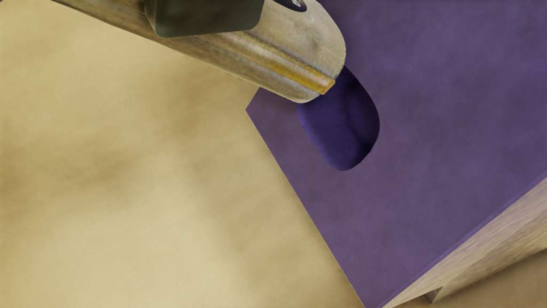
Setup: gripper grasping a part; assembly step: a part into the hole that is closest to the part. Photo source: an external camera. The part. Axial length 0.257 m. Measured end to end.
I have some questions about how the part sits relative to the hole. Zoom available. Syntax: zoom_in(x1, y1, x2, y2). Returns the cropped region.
zoom_in(210, 0, 460, 250)
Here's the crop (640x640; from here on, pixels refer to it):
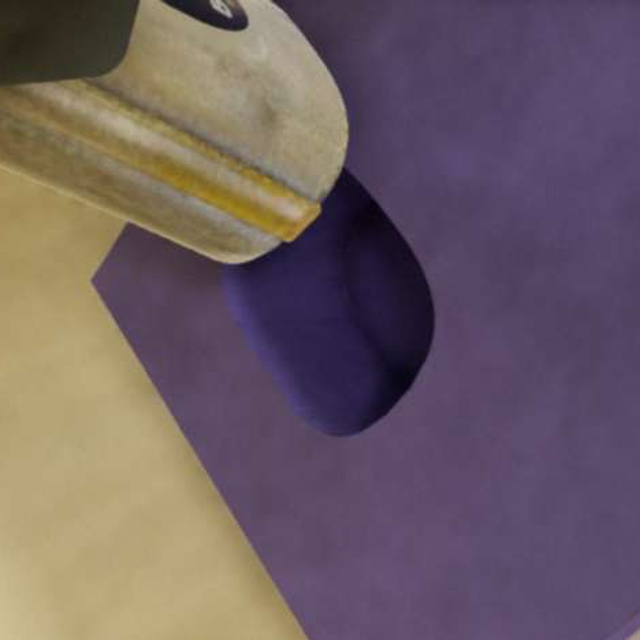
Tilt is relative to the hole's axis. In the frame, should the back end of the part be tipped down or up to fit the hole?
down
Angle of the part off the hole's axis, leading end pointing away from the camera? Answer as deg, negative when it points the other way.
6
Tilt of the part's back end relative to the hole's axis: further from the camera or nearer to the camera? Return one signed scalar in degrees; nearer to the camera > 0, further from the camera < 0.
6
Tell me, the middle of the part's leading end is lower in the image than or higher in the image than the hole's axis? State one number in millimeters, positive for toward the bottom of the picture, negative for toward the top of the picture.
-19.7
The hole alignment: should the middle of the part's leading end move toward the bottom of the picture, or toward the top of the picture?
Down
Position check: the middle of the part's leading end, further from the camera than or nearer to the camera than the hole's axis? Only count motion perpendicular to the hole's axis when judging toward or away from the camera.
Nearer
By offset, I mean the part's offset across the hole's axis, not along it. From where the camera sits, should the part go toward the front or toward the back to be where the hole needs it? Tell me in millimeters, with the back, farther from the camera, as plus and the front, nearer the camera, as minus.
+3.3 mm
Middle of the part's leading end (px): (243, 129)
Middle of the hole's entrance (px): (319, 293)
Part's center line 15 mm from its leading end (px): (159, 85)
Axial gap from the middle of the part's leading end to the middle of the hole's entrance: 18.3 mm
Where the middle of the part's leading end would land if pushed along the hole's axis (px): (346, 138)
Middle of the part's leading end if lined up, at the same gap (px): (217, 295)
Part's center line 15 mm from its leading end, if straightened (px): (146, 120)
